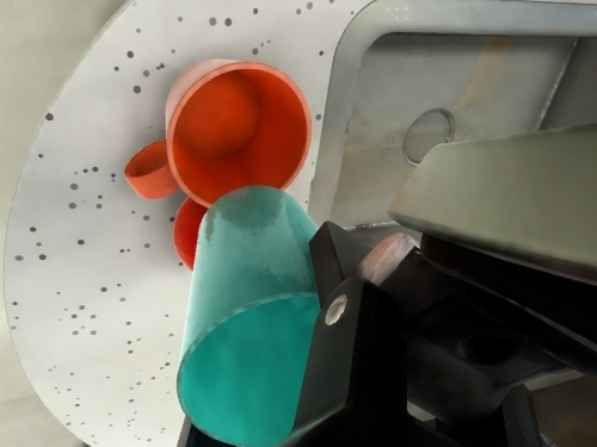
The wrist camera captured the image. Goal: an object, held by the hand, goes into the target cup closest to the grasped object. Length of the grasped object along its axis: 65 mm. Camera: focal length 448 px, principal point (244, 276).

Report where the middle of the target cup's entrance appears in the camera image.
(242, 144)
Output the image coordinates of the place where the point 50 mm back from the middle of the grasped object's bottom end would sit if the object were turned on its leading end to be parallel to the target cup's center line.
(319, 337)
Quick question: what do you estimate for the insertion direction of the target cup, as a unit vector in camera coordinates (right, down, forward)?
[-0.31, -0.58, 0.76]
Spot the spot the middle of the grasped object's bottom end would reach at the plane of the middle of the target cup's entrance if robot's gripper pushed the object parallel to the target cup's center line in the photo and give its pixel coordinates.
(221, 186)
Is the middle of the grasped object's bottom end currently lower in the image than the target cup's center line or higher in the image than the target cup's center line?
lower
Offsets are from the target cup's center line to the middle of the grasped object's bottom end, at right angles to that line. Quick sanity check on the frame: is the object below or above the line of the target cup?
Below
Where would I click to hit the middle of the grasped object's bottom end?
(254, 235)
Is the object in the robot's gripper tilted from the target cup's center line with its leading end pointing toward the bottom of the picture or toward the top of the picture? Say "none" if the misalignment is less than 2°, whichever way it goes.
down
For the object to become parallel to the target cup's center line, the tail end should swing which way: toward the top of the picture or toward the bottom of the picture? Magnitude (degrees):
down, 3°
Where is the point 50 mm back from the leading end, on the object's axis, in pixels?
(279, 336)
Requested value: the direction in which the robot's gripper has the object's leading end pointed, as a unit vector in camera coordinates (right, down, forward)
[-0.11, -0.56, 0.82]
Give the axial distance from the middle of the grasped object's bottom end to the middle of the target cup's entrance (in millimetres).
39 mm
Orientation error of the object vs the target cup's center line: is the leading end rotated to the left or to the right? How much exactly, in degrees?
right, 12°
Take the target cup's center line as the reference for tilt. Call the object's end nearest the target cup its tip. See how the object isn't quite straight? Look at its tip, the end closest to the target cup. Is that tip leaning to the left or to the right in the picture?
Right
